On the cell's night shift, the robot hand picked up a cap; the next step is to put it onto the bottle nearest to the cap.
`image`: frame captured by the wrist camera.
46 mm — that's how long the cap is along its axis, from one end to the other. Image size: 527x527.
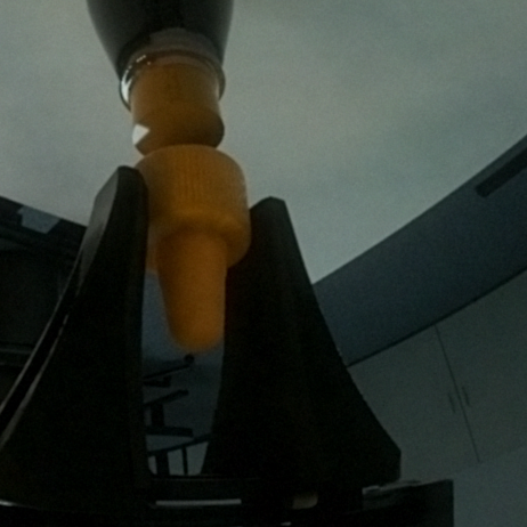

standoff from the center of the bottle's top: 14 mm

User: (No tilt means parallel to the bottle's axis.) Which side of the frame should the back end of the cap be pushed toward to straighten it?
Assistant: Right

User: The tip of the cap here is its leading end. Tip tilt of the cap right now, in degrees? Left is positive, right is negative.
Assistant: -2°

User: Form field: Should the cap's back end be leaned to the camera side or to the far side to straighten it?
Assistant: The back end should be leaned 4° to the far side.
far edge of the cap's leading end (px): (189, 220)
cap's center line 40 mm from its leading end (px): (195, 323)
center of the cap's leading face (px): (185, 185)

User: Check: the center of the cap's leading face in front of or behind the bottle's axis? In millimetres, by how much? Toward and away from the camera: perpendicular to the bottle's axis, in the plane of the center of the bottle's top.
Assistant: behind, 5 mm
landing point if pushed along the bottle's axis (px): (179, 146)
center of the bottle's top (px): (178, 135)
